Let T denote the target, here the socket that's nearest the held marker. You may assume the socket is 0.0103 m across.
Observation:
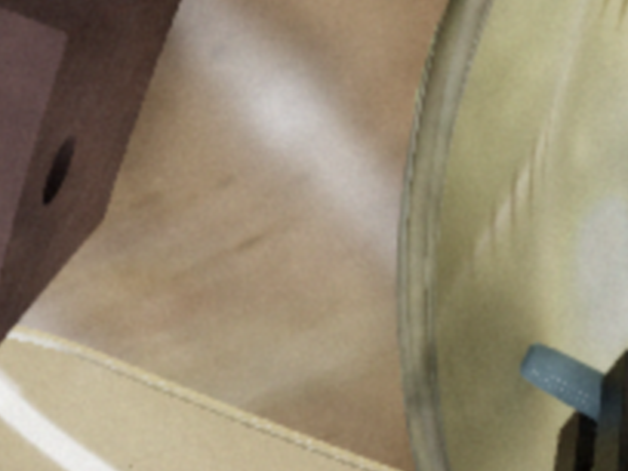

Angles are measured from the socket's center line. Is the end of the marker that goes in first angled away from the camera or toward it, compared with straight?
away
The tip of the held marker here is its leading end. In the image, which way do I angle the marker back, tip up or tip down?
Tip down
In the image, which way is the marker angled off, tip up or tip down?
Tip up
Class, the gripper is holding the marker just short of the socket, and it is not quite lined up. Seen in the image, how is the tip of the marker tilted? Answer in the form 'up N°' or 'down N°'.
up 7°
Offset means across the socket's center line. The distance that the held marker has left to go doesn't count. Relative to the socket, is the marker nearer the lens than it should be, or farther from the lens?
Farther
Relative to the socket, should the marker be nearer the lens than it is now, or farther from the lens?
Nearer
